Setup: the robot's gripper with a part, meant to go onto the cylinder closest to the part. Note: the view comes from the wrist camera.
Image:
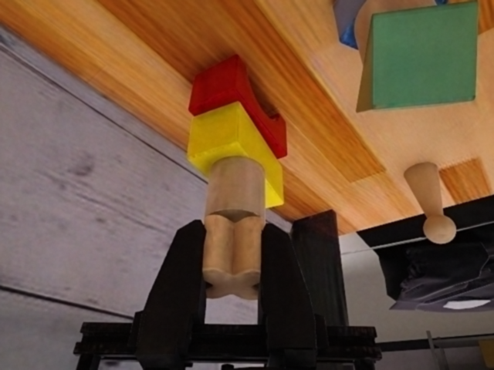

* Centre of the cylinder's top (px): (234, 224)
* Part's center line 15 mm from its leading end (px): (232, 263)
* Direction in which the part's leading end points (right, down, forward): [0.01, -0.74, 0.67]
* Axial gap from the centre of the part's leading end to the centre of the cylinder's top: 6 mm
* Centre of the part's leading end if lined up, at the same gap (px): (234, 236)
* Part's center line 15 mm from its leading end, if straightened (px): (232, 265)
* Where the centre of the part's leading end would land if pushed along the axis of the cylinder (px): (234, 221)
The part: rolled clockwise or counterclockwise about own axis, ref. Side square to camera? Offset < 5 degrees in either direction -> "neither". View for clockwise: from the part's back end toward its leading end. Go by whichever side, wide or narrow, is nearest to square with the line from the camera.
neither
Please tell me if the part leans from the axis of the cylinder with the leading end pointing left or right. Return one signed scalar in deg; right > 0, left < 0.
-1
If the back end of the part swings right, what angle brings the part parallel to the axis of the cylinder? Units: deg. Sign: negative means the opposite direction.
-1
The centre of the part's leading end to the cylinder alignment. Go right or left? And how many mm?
0 mm
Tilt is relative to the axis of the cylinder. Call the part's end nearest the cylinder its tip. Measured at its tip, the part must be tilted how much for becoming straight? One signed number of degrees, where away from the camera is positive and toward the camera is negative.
-8°
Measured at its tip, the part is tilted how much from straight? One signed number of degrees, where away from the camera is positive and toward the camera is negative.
+8°
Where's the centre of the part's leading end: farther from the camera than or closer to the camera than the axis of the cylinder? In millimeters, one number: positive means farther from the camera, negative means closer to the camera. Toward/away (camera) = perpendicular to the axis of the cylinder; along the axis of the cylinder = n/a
-3
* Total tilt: 8 degrees
